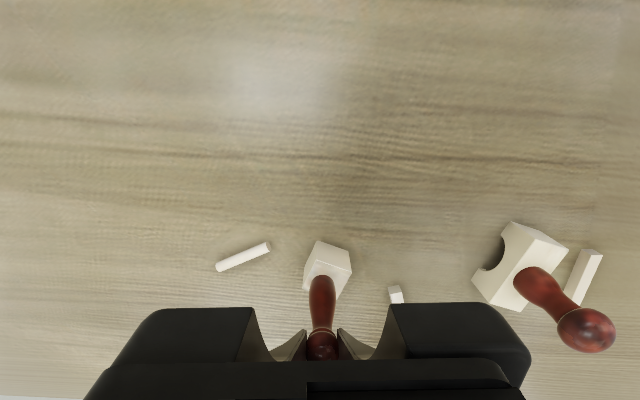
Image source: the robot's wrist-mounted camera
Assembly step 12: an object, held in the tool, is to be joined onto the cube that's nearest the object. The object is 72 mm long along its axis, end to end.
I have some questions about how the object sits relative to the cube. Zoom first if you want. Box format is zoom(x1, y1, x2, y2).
zoom(240, 210, 420, 390)
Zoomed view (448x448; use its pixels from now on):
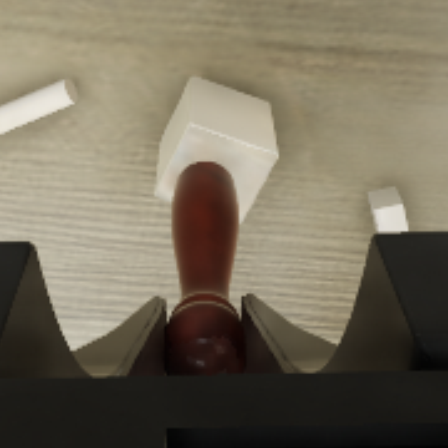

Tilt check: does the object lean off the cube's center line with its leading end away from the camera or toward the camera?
away

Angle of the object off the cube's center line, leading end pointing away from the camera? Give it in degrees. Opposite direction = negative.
9

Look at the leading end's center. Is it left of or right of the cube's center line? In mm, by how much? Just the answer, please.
left, 3.3 mm
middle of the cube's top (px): [216, 178]
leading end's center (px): [205, 186]
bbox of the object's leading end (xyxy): [175, 159, 234, 213]
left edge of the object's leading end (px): [175, 187]
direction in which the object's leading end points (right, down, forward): [0.00, -0.23, 0.97]
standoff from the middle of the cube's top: 3.2 mm
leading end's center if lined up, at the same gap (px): [216, 185]
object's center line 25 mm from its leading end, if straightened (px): [205, 249]
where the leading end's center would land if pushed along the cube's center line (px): [205, 179]
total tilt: 9°
